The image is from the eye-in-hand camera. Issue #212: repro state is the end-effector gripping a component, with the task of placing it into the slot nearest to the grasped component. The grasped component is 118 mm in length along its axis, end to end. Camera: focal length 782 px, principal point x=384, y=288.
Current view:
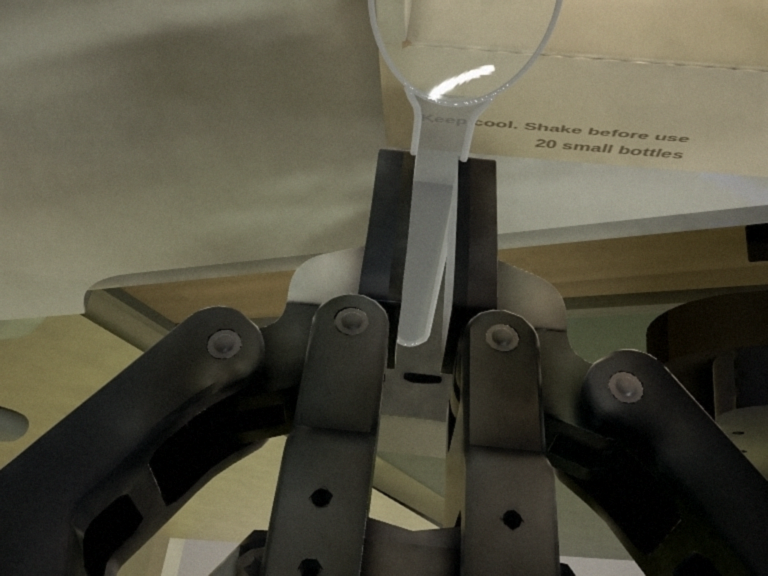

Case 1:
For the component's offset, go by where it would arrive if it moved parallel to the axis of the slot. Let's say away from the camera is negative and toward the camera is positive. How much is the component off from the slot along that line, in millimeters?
+2.7 mm

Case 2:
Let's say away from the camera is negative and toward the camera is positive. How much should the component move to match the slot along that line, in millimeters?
-2.7 mm

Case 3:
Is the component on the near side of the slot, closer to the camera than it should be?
Yes

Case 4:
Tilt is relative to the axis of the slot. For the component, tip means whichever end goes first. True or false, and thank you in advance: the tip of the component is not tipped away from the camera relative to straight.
True

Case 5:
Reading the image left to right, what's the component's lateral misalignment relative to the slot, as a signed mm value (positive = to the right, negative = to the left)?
-6.0 mm

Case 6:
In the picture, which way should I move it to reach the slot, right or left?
right

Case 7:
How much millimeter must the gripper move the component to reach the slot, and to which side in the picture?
6.0 mm to the right
